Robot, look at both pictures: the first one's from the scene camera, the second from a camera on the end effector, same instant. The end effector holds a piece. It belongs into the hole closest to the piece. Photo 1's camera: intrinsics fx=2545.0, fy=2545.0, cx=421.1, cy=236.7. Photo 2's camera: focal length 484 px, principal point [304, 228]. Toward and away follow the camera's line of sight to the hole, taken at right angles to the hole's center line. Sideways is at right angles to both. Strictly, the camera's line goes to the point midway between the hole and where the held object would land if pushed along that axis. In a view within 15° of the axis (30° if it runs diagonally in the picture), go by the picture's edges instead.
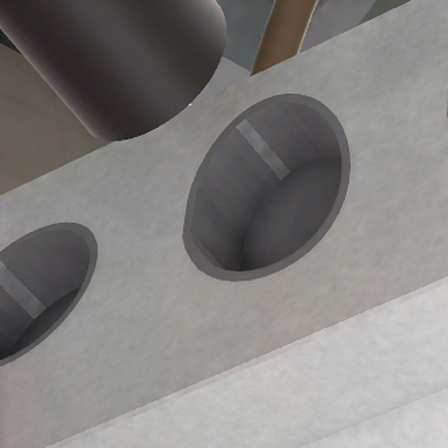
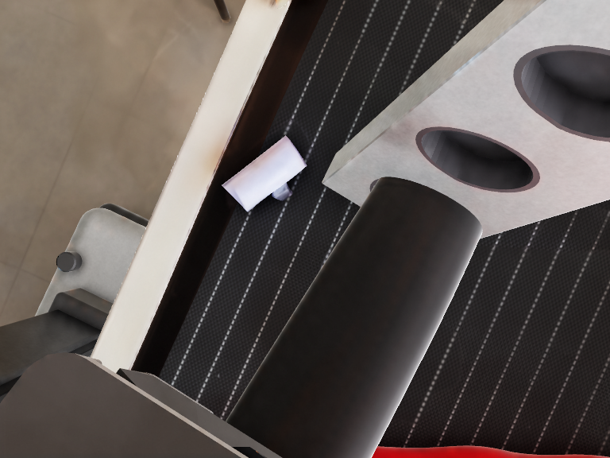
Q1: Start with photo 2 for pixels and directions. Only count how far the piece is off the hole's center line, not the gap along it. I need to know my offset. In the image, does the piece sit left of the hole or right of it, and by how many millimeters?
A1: Left of it, 10.3 mm
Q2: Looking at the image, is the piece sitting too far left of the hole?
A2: Yes
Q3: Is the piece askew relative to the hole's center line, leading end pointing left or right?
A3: Right
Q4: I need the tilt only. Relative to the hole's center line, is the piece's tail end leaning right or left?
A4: Left
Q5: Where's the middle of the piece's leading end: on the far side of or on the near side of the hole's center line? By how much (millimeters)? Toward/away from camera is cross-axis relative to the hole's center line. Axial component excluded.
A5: 1.4 mm to the far side
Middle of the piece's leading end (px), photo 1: [159, 68]
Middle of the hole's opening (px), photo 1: [267, 183]
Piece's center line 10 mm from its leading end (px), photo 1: [124, 26]
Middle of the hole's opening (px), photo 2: [474, 160]
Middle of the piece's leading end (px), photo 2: [429, 206]
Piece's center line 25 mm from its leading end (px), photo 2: [400, 258]
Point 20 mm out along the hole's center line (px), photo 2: [460, 201]
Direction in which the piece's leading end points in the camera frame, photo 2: [0.52, -0.79, 0.33]
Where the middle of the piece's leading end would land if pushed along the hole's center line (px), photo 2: [448, 155]
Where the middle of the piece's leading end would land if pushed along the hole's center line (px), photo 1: [242, 164]
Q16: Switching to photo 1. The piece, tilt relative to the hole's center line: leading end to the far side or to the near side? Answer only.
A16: Near side
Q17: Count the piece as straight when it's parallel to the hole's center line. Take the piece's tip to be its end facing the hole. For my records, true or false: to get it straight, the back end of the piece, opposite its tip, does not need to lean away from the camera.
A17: True
